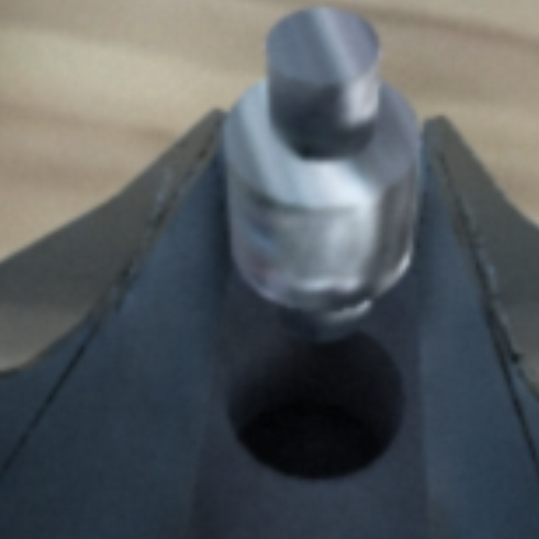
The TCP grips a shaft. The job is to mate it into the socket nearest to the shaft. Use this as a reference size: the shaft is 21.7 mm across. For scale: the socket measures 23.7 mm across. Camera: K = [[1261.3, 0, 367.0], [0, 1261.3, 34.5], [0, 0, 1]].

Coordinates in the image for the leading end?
(321, 299)
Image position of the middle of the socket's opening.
(315, 394)
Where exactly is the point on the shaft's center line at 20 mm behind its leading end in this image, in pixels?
(322, 193)
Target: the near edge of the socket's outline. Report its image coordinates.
(306, 480)
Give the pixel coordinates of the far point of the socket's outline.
(323, 318)
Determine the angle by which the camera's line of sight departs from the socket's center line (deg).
31
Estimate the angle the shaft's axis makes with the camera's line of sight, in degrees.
37
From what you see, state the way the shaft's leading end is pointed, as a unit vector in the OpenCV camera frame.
[-0.03, 0.76, 0.65]
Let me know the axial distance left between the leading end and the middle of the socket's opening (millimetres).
15
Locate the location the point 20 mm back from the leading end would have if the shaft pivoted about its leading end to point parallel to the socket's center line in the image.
(332, 199)
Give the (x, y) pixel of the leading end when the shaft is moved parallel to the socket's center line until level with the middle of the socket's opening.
(315, 363)
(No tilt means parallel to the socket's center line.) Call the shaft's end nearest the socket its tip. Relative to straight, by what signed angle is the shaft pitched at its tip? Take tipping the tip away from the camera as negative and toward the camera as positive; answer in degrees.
+2°
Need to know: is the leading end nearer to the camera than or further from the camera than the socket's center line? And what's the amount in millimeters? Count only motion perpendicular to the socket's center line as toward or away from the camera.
5 mm further
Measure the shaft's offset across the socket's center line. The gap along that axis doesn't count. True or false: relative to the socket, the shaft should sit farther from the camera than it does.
False
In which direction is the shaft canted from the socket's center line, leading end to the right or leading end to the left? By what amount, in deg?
4° right
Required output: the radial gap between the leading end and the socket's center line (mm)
5
